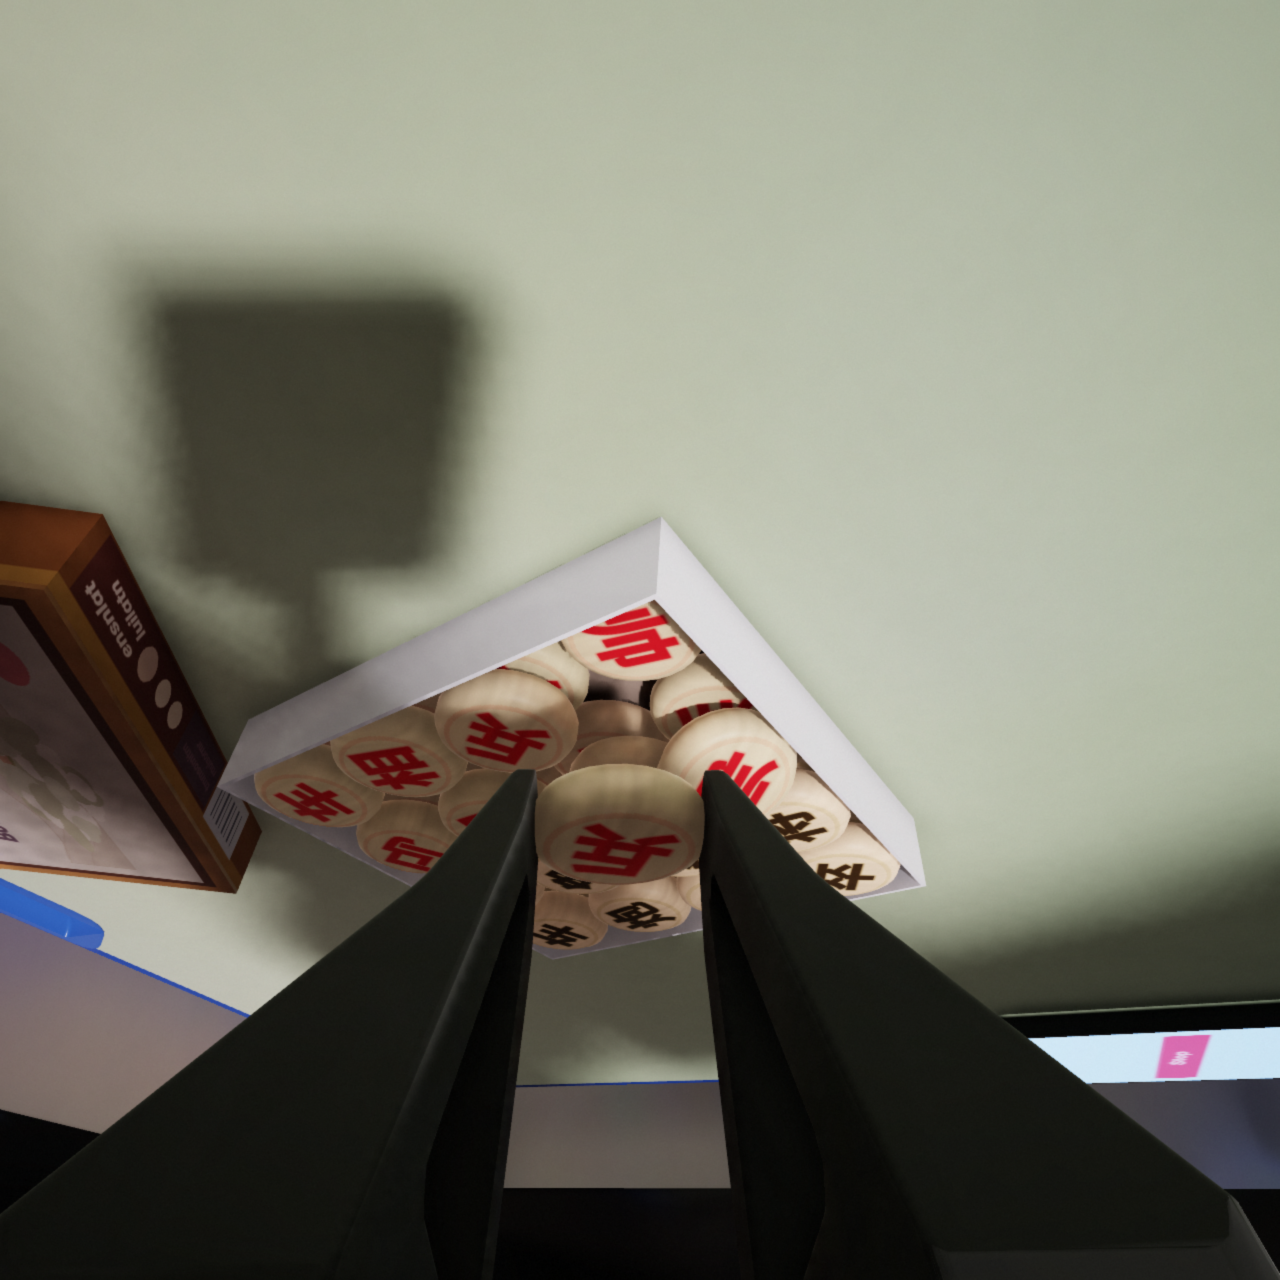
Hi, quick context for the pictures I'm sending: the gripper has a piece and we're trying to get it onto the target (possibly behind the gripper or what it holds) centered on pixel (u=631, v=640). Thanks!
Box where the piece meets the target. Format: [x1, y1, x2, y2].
[470, 550, 870, 950]
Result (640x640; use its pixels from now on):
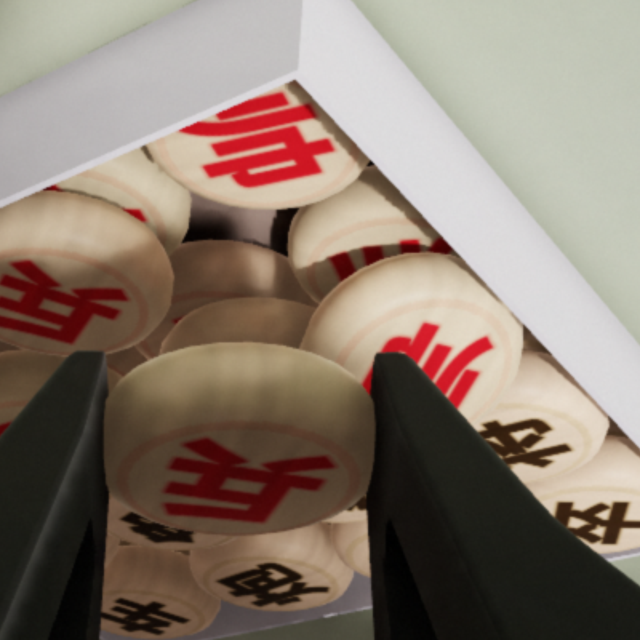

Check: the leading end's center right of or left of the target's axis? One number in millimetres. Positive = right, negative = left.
0.4

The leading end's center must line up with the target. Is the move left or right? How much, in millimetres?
0.4 mm left

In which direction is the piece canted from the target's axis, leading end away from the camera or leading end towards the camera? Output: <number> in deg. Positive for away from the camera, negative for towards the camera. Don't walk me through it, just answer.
1

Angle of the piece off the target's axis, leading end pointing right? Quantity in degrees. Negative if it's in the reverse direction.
-4

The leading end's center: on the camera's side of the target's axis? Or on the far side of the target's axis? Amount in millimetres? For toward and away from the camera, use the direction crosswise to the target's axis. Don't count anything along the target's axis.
4.3 mm to the far side

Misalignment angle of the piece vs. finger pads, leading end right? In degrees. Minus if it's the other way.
0
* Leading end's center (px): (239, 405)
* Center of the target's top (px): (258, 144)
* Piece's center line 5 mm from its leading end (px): (238, 453)
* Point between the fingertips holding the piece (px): (239, 404)
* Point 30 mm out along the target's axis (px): (235, 391)
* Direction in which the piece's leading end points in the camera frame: [-0.02, -0.74, 0.67]
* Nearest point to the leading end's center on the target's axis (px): (236, 381)
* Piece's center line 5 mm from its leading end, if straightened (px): (234, 453)
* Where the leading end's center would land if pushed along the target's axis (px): (259, 170)
